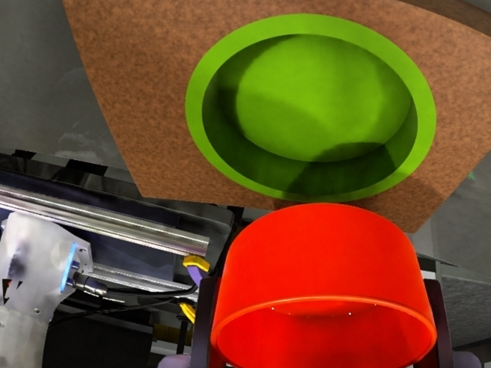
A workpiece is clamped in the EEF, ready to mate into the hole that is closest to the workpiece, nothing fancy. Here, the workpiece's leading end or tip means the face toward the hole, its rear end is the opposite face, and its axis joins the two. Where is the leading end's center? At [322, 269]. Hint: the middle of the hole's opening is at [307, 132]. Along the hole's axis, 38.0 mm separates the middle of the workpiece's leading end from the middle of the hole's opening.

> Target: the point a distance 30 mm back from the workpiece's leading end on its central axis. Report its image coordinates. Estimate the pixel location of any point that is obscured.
[323, 344]

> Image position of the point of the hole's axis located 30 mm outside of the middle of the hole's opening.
[297, 201]

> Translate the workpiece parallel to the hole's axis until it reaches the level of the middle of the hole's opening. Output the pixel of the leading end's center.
[328, 188]

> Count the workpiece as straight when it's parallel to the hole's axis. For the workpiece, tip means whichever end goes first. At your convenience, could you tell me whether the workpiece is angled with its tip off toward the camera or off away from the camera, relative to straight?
Away

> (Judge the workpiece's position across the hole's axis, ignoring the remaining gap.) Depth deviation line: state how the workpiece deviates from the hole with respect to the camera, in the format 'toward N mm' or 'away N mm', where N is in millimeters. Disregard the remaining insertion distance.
away 31.8 mm

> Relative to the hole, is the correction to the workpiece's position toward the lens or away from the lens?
Toward the lens

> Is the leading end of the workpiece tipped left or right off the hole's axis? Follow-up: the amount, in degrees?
left, 3.9 degrees

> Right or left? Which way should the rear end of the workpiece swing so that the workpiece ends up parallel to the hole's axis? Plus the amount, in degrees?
left, 3.9 degrees
